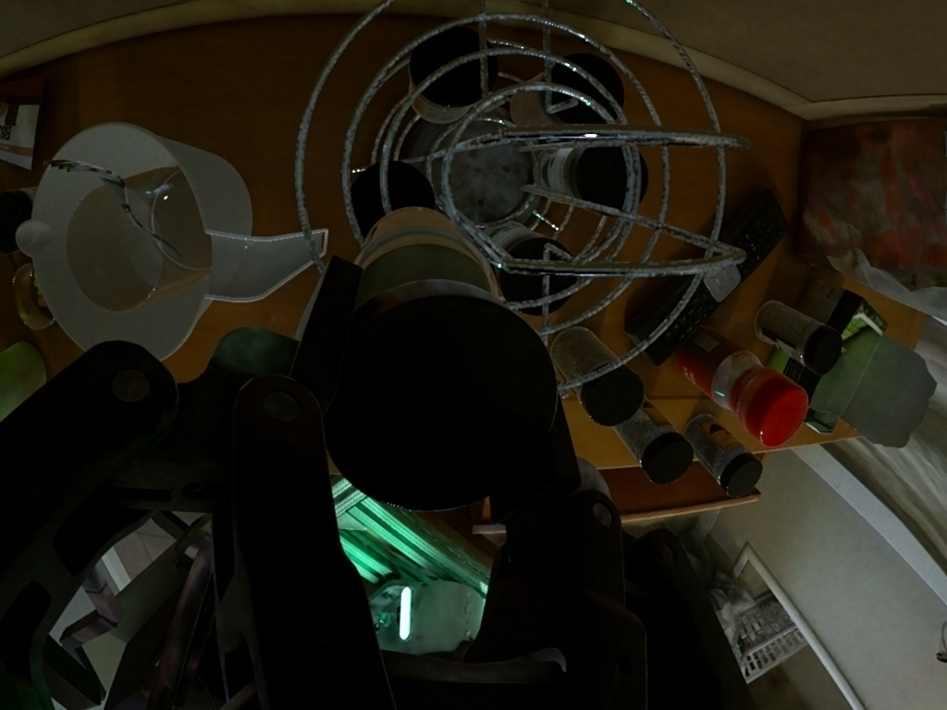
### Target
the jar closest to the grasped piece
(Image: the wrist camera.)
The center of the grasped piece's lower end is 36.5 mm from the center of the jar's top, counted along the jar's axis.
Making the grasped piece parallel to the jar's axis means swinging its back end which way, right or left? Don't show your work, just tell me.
left
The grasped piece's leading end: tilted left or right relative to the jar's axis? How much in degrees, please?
left, 7 degrees
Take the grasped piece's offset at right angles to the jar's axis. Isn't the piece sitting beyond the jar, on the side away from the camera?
Yes
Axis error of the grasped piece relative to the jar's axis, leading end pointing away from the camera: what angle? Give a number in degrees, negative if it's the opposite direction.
1
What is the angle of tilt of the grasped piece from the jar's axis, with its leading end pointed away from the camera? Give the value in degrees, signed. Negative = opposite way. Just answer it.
1
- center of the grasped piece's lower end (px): [431, 387]
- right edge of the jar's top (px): [488, 299]
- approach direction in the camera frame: [-0.15, -0.39, 0.91]
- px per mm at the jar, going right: 3.7
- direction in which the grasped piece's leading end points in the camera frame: [-0.27, -0.36, 0.89]
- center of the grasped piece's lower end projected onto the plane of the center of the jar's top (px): [423, 327]
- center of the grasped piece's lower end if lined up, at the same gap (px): [428, 363]
